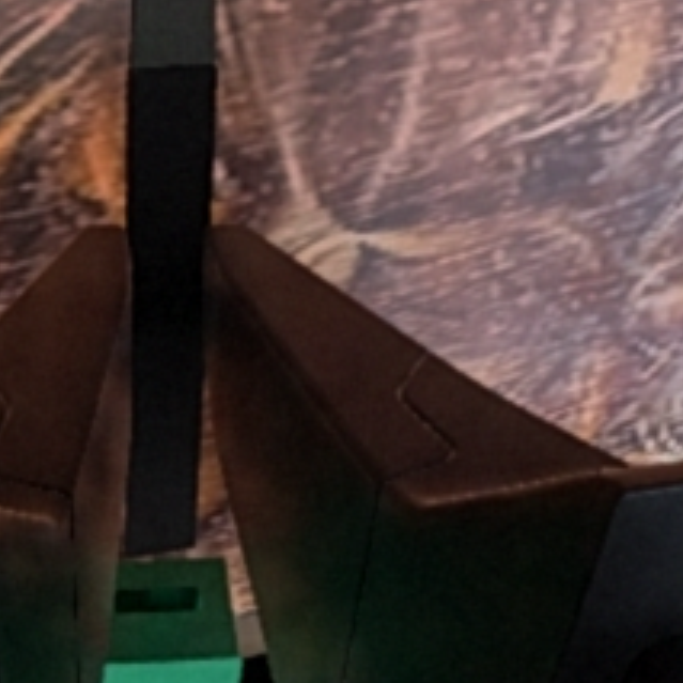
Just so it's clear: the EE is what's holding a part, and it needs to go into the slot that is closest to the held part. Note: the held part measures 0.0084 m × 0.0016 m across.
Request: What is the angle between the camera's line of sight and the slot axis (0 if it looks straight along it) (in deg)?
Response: 34.8

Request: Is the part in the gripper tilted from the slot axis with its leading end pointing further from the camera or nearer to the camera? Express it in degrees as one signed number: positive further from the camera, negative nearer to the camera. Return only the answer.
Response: -8.3

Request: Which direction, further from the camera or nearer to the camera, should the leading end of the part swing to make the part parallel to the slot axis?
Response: further

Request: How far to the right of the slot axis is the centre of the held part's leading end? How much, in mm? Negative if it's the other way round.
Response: 0.2

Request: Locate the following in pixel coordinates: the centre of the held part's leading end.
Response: (160, 551)

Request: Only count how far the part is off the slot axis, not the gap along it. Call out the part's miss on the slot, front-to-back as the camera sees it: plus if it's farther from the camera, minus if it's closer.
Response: +2.6 mm

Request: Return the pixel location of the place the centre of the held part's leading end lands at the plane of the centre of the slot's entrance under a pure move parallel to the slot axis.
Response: (158, 583)

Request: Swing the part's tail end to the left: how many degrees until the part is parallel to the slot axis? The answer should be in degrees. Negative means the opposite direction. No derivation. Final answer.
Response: -0.3

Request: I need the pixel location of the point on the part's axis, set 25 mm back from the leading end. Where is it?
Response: (165, 381)

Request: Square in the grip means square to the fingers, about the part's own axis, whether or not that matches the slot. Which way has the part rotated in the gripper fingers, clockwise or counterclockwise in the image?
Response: Counterclockwise

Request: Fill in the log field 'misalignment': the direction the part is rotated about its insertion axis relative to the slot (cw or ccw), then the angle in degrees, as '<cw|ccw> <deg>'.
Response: ccw 8.5

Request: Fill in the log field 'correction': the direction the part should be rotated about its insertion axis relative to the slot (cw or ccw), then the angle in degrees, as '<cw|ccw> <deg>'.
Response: cw 8.5

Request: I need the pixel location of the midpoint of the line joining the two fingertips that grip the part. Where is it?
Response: (153, 273)

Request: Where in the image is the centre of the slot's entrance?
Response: (156, 600)
